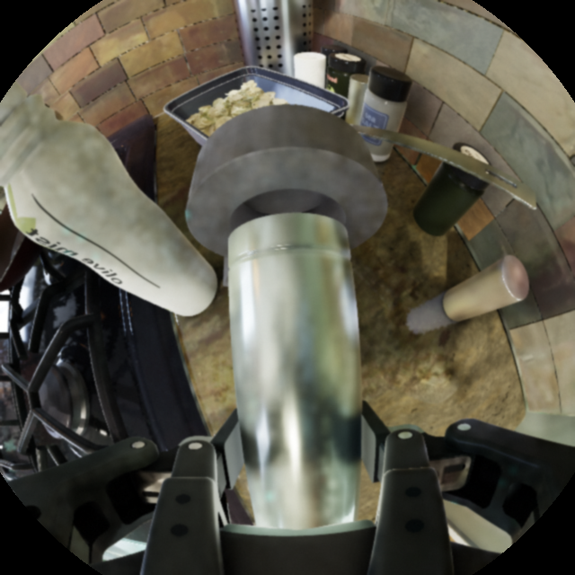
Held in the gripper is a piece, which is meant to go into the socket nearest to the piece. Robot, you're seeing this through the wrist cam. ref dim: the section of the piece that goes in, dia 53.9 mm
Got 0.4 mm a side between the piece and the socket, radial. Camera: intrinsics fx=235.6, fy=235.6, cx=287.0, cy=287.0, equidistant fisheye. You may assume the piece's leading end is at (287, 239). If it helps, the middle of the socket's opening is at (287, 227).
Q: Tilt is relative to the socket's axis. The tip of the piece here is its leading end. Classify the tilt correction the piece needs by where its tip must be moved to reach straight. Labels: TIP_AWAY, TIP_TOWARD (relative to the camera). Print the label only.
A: TIP_AWAY

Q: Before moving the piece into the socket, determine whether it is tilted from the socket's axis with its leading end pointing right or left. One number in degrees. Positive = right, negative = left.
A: 0
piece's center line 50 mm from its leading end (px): (296, 351)
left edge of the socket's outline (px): (230, 232)
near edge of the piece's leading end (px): (286, 212)
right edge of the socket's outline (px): (345, 224)
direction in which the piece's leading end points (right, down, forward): [-0.07, -0.98, 0.17]
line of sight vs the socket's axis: 58°
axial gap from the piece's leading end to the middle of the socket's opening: 6.6 mm
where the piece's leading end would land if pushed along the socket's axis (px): (287, 227)
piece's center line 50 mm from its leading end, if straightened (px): (295, 352)
